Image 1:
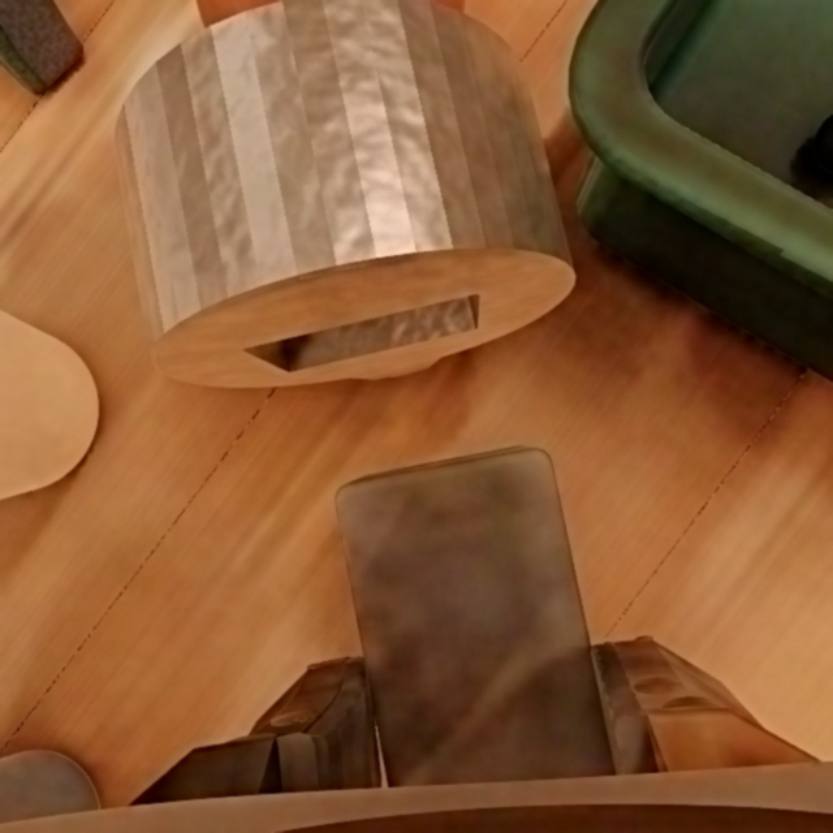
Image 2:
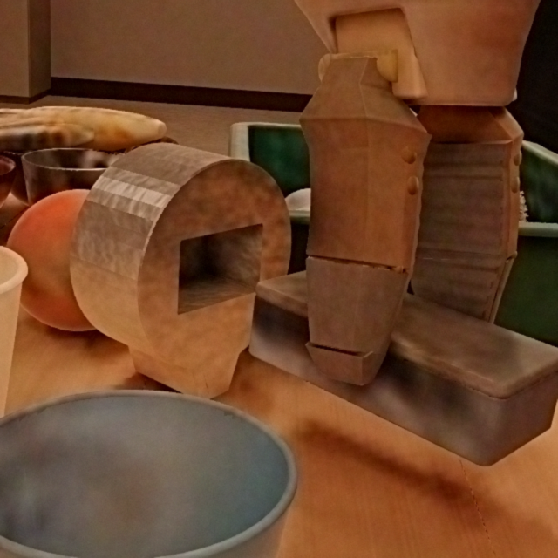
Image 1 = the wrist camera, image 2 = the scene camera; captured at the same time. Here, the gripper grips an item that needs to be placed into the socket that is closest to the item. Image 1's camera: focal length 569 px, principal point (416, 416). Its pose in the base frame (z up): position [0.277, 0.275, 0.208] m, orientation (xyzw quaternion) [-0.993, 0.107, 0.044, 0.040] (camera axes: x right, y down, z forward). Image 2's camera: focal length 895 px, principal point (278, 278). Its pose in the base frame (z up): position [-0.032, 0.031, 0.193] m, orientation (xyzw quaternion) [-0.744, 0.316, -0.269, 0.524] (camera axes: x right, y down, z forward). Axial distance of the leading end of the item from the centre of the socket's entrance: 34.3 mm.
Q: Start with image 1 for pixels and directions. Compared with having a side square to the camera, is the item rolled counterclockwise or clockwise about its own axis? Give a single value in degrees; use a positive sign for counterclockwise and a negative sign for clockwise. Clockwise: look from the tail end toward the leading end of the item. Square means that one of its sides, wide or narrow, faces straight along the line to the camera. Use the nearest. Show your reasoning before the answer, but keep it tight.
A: Across its leading end, its midline runs from (346, 480) to (535, 444)
Square to the camera, that would run from (346, 481) to (534, 444)
So it's rolled about 2° counterclockwise
Final answer: 2
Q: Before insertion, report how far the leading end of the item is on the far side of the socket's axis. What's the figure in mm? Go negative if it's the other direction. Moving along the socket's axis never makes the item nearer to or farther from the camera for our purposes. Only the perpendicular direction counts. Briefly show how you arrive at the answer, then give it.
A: Image 1: leading end at (440, 462), socket at (371, 338)
Image 2: leading end at (288, 306), socket at (221, 267)
Let g be the gap along the axis, d the offset away from image 1's camera, and s the offset to the right in image 1
s ≈ 10.7 mm
In image 1 it looks 35.8 mm out along the axis: 0.97 g + 0.24 d - 0.01 s = 35.8
In image 2 it looks 7.0 mm across the axis (down is positive): 0.95 d - 0.31 s = 7.0
Solving: g = 34.3 mm, d = 10.9 mm
Final answer: 10.9
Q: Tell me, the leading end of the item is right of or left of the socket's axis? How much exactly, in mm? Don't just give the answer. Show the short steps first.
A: Leading end at (440, 462), socket at (371, 338)
Gap along the axis ≈ 34.3 mm
Pushed straight in, it lands at (413, 339)
Its miss has a component of 40.9 px right
Scale that way ≈ 3.81 px/mm
Offset = 40.9 / 3.81 = 10.7 mm
Final answer: right, 10.7 mm
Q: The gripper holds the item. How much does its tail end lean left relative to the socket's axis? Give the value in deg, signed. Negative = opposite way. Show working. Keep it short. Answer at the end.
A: Leading end at (440, 462)
50 mm back along its center line: (477, 649)
If it were straight, that would be at (481, 652)
The difference has a component of 3.0 px left
At about 3.83 px/mm, that's 3.0 / 3.83 = 0.8 mm
Its tail end leans asin(0.8 / 50) = 1° that way, so its leading end points right
Final answer: 1
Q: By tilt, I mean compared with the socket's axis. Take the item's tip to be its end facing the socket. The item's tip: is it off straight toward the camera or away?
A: Toward, by 3°.
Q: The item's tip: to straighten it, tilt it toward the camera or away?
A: Away, by 3°.
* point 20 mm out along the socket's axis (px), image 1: (387, 415)
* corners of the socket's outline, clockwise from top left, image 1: (240, 349), (479, 293), (477, 328), (289, 372)
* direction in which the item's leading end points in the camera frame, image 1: [-0.19, -0.98, 0.04]
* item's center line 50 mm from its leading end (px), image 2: (375, 343)
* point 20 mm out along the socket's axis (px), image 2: (253, 278)
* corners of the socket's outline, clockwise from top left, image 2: (180, 240), (263, 222), (258, 291), (177, 315)
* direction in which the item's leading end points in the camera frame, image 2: [-0.74, -0.30, 0.61]
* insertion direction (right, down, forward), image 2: [-0.75, -0.25, 0.61]
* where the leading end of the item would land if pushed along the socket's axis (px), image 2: (234, 287)
